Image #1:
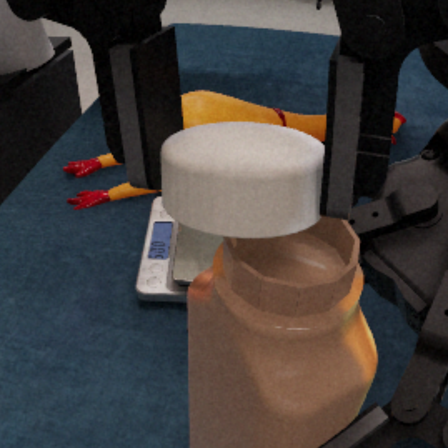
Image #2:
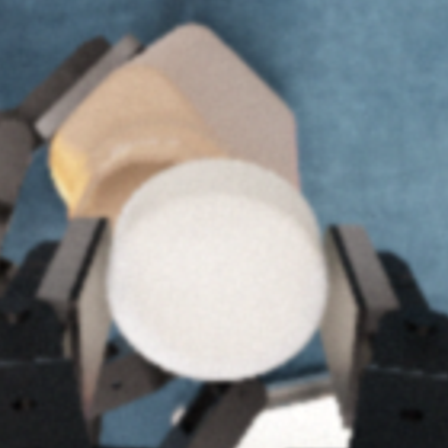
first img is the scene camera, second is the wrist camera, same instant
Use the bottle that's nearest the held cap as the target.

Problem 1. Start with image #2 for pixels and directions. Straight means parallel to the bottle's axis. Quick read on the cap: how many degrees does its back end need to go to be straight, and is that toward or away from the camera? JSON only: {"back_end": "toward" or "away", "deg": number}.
{"back_end": "toward", "deg": 11}
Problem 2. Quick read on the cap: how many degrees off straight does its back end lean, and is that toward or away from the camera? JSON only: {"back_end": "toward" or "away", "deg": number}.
{"back_end": "away", "deg": 11}
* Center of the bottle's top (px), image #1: (293, 237)
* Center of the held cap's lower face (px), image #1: (243, 201)
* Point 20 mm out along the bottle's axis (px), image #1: (301, 171)
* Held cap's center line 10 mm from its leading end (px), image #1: (244, 164)
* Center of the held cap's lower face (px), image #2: (218, 252)
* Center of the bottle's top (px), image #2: (154, 236)
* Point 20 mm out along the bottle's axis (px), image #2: (139, 271)
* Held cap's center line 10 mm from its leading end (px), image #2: (217, 281)
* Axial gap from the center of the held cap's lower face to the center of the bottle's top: 8.2 mm
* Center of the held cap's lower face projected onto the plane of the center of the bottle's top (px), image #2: (221, 238)
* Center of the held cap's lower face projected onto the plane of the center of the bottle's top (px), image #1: (241, 227)
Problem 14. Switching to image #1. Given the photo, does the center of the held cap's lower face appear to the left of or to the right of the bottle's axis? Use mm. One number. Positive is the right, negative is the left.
-13.4
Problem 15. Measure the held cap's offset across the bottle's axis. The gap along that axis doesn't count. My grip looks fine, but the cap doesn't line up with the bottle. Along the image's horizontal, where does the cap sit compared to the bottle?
To the left of it.
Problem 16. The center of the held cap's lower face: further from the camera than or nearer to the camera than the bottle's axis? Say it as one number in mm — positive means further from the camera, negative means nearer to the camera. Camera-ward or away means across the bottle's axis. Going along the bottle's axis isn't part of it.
2.3
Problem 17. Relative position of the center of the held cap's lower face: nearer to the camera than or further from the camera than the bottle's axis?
Further
